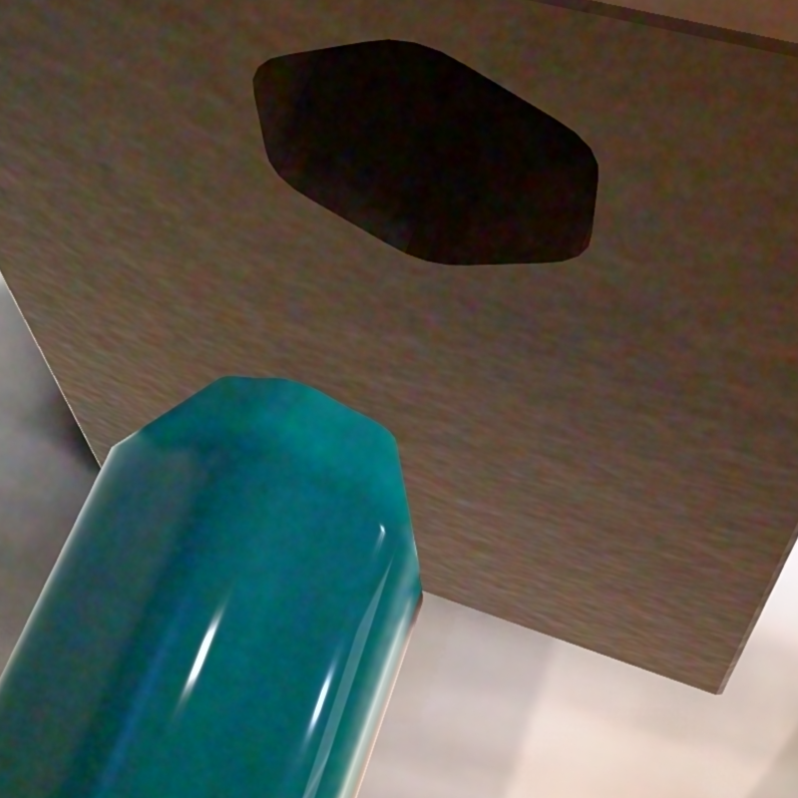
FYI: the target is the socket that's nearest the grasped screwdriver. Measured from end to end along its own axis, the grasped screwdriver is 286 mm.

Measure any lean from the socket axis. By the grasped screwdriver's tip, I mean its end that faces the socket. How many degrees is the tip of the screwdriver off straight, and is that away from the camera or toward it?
2°, toward the camera
